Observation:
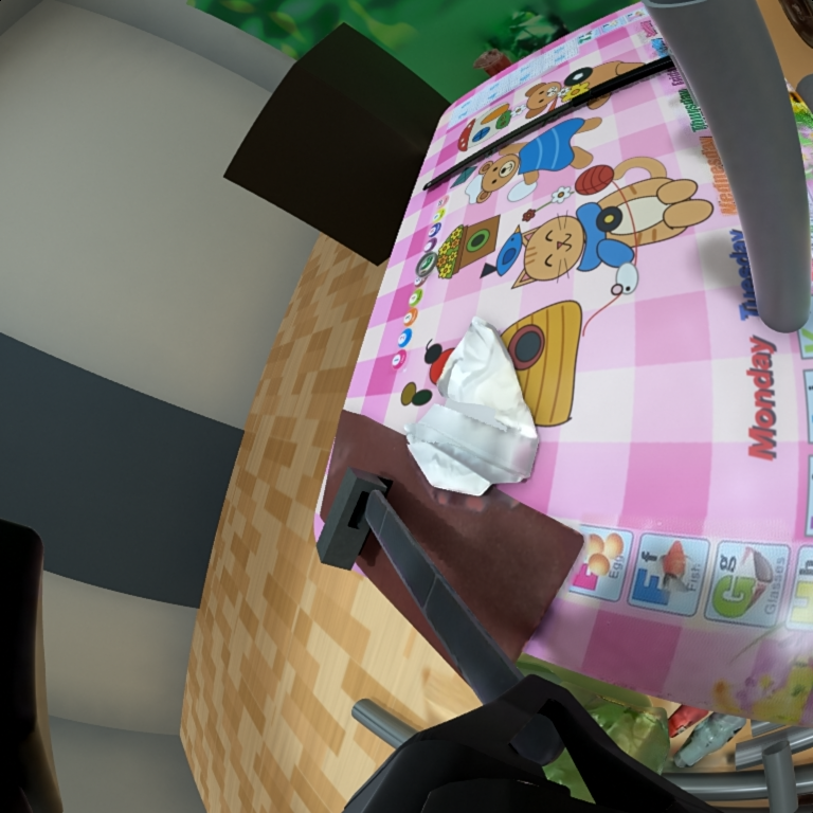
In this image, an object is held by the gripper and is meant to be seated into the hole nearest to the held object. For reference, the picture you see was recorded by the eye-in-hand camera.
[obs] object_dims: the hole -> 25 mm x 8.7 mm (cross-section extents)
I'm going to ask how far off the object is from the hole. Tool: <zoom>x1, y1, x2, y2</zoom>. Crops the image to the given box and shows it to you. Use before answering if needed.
<zoom>310, 460, 420, 570</zoom>
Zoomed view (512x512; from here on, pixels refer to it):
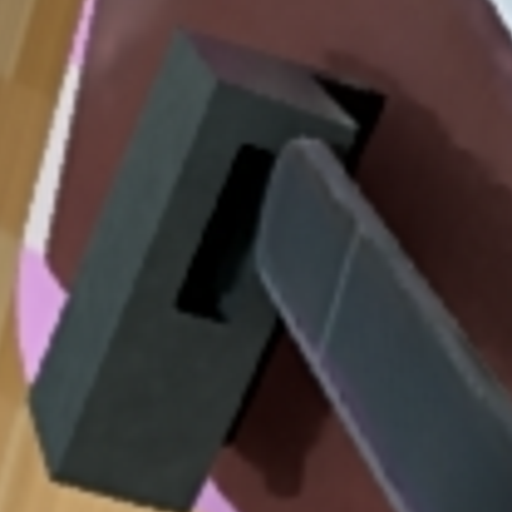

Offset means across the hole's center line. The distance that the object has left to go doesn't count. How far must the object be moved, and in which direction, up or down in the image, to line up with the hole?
6.6 mm down

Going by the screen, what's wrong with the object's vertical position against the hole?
It's high

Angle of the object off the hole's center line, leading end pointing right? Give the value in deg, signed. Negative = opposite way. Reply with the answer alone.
-1

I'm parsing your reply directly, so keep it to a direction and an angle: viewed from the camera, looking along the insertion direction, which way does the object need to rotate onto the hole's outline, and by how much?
clockwise 7°

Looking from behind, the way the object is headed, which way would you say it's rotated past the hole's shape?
Counterclockwise.

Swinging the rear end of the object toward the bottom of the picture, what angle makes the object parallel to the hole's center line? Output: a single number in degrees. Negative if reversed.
-5

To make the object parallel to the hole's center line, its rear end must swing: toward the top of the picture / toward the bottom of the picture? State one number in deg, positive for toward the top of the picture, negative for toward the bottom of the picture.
5

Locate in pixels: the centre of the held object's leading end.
[278, 187]

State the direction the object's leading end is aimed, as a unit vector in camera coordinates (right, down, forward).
[-0.34, -0.20, 0.92]

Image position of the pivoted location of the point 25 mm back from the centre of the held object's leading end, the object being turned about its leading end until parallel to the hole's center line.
[329, 257]

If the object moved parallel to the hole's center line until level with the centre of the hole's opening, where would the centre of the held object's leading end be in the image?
[277, 184]

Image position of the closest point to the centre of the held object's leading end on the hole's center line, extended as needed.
[237, 238]

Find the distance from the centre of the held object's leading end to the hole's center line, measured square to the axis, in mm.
8.8
